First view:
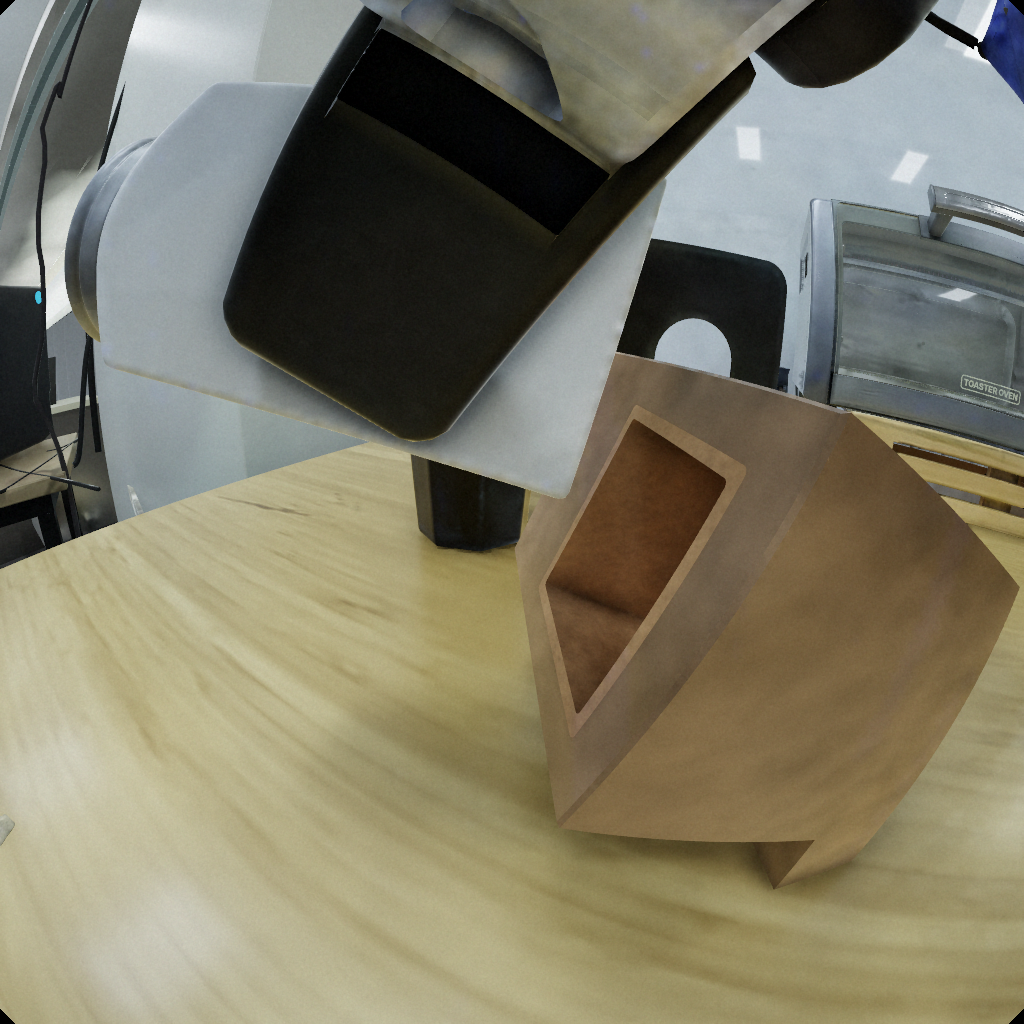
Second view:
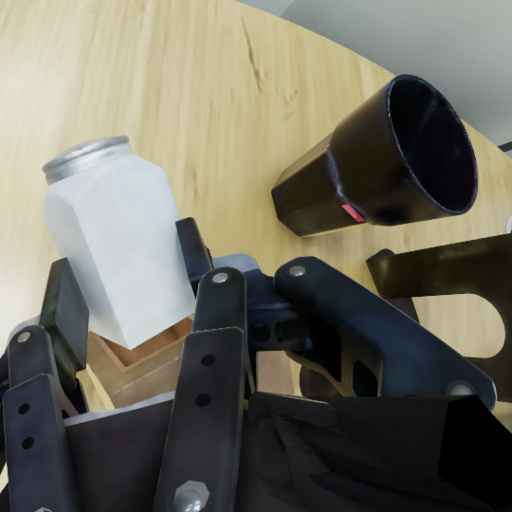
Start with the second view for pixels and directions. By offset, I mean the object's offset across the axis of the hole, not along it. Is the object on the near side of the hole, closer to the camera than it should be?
Yes

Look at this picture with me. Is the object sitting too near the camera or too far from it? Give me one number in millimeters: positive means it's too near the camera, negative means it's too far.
+24 mm

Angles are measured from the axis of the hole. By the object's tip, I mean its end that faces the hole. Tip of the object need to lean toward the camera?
No

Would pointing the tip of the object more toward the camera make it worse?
Yes

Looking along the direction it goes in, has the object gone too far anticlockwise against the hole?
Yes

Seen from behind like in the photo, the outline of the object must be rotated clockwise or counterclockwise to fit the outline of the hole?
clockwise

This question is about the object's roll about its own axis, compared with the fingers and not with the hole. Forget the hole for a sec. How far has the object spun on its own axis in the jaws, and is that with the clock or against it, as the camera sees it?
34 degrees against the clock

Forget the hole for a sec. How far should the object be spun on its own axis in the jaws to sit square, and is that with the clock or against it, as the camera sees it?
34 degrees with the clock

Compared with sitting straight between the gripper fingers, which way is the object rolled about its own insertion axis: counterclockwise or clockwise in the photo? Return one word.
counterclockwise

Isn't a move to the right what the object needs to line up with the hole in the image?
No

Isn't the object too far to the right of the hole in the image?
Yes

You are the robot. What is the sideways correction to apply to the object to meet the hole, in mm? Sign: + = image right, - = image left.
-2 mm
